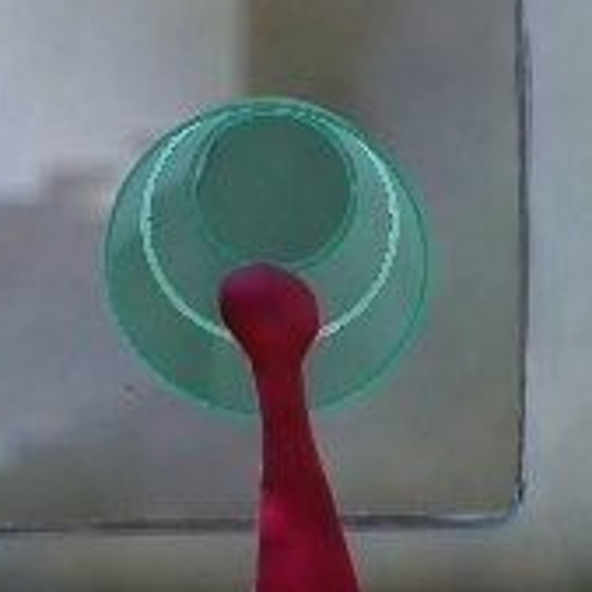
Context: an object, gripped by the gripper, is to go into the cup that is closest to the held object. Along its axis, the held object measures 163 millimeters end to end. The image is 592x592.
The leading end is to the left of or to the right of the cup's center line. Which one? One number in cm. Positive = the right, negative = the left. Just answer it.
0.0
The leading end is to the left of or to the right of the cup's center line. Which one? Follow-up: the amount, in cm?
0.0 cm
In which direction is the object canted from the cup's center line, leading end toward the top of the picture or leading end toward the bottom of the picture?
up
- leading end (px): (265, 265)
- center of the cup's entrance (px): (265, 265)
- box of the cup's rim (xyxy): [110, 109, 422, 412]
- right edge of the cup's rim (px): (422, 275)
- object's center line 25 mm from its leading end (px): (271, 310)
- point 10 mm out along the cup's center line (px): (264, 273)
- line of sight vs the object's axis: 26.3 degrees
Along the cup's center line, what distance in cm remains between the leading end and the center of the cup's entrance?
Can't tell exactly from nearly end-on: roughly 0 to 1.1 cm. A look from the side would settle it.
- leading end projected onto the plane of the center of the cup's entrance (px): (265, 265)
